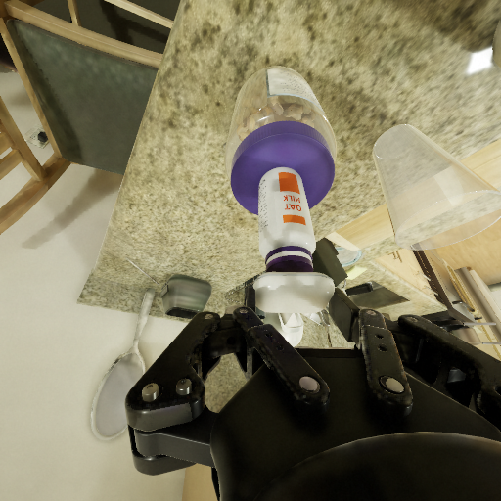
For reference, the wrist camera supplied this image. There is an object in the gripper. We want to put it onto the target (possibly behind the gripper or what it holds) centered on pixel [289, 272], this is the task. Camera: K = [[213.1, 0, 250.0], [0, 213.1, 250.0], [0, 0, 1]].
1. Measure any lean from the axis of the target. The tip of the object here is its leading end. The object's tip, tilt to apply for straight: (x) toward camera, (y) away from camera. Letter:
x
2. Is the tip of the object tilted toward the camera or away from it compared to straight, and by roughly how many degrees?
Away from the camera, 8°
